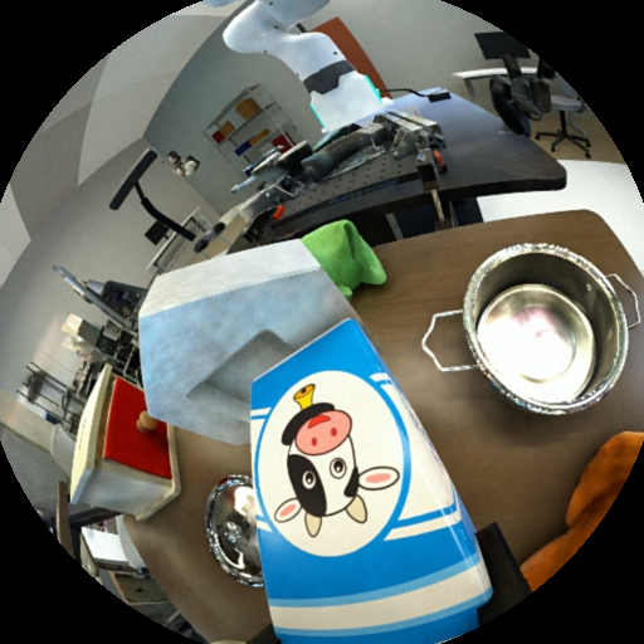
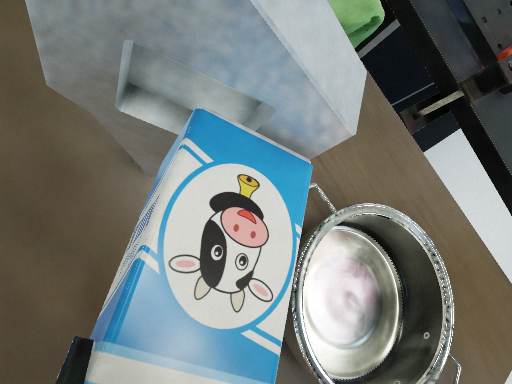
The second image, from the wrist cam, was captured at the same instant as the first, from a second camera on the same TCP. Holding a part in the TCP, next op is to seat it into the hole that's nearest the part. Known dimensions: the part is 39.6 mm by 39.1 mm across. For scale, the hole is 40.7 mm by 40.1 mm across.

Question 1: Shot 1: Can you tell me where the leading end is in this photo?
(328, 380)
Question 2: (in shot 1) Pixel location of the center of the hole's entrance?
(262, 390)
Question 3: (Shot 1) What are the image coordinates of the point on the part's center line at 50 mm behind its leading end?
(375, 525)
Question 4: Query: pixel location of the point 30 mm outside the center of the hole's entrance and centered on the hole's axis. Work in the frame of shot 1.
(283, 470)
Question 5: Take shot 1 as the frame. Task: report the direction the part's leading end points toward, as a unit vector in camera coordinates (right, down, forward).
[-0.20, -0.54, 0.82]
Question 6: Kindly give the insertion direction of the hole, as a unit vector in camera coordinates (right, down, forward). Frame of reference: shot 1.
[-0.33, -0.61, 0.72]
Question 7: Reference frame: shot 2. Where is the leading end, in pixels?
(234, 158)
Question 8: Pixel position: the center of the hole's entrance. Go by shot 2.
(187, 109)
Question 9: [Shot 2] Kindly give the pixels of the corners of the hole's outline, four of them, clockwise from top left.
(123, 35), (279, 109), (228, 155), (114, 108)
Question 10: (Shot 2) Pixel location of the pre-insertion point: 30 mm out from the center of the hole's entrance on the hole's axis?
(153, 204)
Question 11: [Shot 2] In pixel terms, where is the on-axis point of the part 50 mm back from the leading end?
(188, 310)
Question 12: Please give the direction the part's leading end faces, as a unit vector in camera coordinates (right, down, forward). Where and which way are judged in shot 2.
[0.22, -0.85, 0.48]
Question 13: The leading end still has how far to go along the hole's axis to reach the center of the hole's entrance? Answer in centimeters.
0.4 cm
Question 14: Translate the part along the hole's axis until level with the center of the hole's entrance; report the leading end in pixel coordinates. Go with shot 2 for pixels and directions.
(237, 147)
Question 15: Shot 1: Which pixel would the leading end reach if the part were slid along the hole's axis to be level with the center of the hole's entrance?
(324, 371)
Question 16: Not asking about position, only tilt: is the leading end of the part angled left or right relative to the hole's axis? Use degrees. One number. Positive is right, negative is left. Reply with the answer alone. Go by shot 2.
1
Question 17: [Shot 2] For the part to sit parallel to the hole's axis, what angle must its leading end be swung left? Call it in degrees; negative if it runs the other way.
1
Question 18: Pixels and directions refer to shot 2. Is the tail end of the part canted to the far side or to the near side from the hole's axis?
Near side
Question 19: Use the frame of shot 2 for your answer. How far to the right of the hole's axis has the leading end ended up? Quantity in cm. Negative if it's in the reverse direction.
1.8
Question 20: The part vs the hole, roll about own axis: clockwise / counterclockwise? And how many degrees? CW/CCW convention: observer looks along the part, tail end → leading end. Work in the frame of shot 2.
Clockwise, 1°
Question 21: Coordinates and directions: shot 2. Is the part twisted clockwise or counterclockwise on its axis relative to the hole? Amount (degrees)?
Clockwise, 1°
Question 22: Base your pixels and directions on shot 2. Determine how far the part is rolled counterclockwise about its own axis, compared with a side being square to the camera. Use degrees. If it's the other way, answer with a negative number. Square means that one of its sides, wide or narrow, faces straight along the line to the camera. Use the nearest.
-15
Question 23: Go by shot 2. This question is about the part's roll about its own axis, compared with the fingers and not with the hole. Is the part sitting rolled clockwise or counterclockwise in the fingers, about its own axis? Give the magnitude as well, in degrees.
Clockwise, 1°
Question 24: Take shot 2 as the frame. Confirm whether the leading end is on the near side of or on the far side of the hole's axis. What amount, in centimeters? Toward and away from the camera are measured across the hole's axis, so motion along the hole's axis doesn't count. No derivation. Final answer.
Far side, 1.4 cm
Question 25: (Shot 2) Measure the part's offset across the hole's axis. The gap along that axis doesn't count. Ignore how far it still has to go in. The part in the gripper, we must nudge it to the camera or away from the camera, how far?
To the camera, 14 mm.
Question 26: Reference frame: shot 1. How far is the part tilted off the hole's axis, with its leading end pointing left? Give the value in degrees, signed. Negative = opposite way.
-7
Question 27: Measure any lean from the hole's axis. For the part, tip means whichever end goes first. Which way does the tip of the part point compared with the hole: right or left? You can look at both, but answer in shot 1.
Right
